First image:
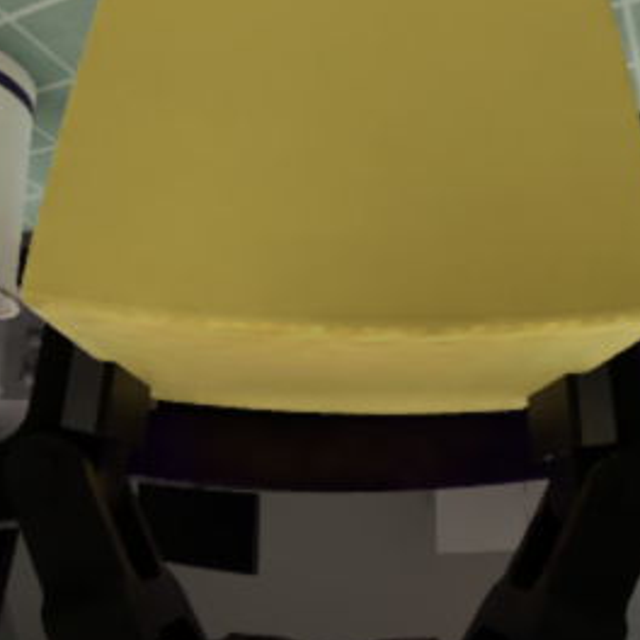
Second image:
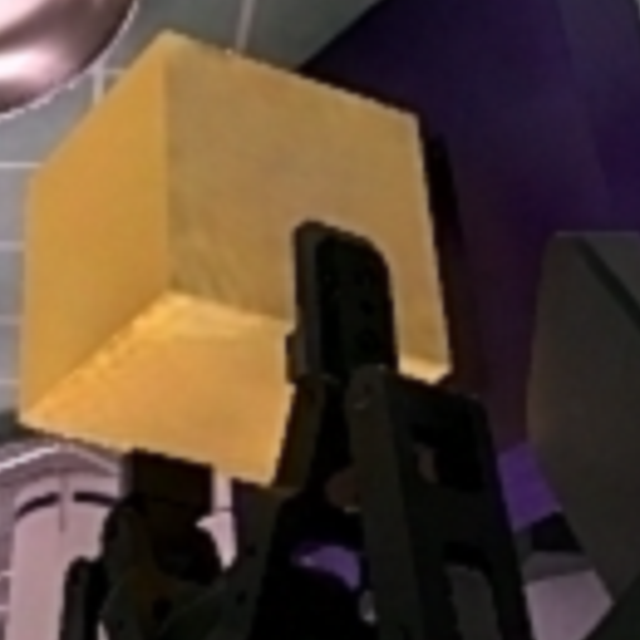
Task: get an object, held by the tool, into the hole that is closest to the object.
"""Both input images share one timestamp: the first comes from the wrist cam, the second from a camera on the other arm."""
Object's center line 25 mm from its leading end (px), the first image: [345, 203]
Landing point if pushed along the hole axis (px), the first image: [338, 266]
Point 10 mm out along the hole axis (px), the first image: [327, 249]
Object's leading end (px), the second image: [341, 303]
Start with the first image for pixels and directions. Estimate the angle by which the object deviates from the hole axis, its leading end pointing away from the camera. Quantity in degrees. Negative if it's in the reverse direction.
0
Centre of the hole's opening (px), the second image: [363, 317]
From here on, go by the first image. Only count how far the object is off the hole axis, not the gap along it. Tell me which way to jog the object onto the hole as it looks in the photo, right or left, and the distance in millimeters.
Left, 3.2 millimeters
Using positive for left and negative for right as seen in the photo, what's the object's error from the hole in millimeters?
-3.2 mm
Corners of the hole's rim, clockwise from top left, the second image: [261, 263], [443, 129], [492, 385], [284, 502]
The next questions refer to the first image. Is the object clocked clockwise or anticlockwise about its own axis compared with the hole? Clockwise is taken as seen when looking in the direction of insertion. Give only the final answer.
Clockwise
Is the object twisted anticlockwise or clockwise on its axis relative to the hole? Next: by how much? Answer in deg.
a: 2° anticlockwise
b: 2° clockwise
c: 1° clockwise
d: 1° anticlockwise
b
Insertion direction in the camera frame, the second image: [0.85, 0.33, 0.41]
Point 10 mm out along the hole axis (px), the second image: [331, 306]
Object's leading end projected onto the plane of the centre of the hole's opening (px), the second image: [371, 313]
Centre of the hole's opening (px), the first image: [324, 264]
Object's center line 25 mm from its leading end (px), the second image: [255, 276]
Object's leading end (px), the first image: [342, 252]
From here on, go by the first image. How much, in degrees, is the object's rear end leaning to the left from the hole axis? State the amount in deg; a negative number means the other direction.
4
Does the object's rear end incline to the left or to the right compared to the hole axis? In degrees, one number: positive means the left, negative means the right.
4
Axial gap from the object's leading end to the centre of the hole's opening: 9.6 mm
